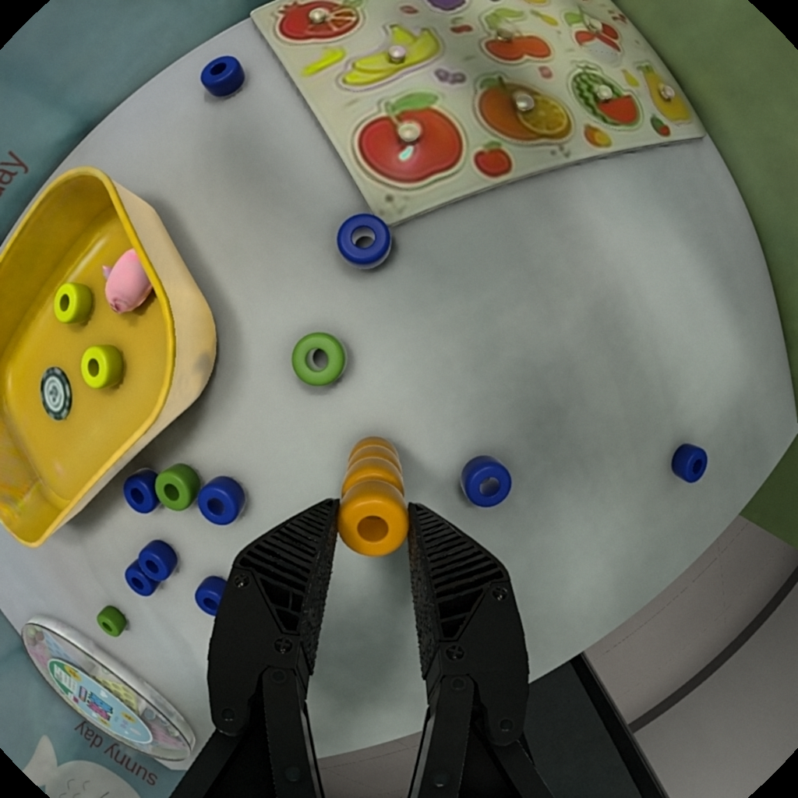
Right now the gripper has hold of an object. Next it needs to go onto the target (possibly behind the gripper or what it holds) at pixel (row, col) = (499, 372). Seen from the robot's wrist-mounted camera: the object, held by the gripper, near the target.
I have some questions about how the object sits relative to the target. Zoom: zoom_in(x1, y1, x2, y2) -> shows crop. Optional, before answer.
zoom_in(310, 440, 430, 560)
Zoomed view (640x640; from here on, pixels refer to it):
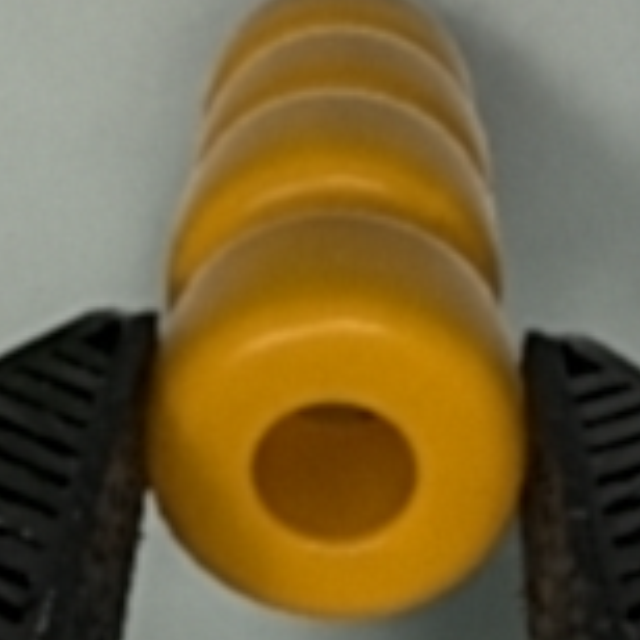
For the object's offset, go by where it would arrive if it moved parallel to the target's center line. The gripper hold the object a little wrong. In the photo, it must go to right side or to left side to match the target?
Left side
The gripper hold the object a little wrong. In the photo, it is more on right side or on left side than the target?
Right side
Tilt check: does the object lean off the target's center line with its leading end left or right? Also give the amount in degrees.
Left, 0.4 degrees
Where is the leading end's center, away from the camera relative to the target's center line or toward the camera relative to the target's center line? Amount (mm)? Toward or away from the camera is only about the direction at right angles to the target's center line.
Away, 2 mm
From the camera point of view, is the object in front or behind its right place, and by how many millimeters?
Behind, 2 mm
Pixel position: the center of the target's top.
(332, 317)
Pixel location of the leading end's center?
(338, 358)
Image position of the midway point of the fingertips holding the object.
(340, 353)
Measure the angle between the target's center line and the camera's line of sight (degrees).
25.6 degrees
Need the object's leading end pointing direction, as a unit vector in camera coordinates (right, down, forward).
[-0.05, -0.16, 0.99]
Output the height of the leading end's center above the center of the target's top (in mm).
2 mm
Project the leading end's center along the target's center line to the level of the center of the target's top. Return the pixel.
(339, 345)
